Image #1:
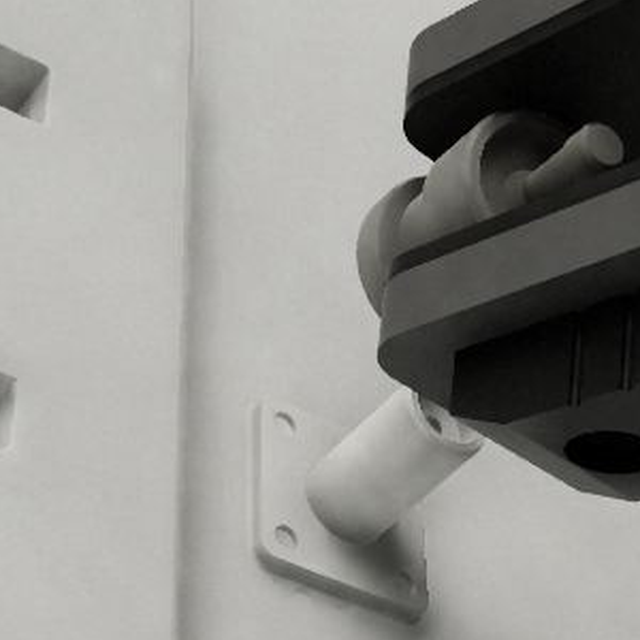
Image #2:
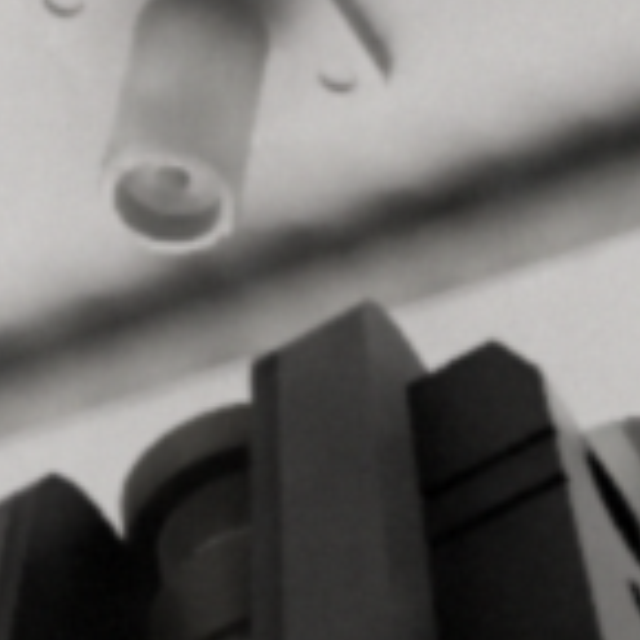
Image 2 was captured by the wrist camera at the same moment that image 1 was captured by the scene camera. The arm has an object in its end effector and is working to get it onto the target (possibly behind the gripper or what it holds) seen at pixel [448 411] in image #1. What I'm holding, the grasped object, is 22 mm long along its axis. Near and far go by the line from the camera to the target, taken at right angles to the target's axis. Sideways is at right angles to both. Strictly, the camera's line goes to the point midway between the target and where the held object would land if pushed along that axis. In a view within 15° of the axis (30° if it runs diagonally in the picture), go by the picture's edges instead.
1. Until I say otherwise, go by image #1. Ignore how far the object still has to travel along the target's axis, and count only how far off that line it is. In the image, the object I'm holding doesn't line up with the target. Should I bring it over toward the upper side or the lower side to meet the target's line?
lower
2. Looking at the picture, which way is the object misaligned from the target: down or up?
Up
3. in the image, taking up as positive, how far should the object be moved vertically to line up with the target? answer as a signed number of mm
-8 mm
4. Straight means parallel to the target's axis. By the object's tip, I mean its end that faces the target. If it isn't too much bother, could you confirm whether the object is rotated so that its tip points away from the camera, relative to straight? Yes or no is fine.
Yes
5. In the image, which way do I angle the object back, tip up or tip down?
Tip down
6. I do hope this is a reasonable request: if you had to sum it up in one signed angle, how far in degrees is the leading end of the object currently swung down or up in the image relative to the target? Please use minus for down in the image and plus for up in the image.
+4°
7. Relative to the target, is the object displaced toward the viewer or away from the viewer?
Toward the viewer
